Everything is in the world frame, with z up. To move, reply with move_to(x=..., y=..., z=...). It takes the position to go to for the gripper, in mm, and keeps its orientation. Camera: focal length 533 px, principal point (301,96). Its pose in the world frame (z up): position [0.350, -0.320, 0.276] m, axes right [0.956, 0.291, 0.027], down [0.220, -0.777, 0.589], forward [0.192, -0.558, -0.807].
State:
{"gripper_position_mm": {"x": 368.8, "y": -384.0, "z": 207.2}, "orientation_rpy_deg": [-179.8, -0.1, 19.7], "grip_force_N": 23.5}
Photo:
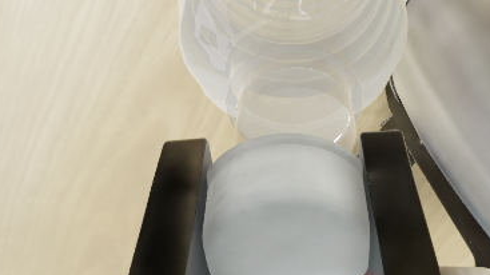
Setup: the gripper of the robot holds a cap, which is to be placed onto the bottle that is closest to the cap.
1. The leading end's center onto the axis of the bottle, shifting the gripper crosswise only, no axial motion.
move_to(x=371.5, y=-387.7, z=207.2)
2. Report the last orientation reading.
[-179.8, -0.1, 19.7]
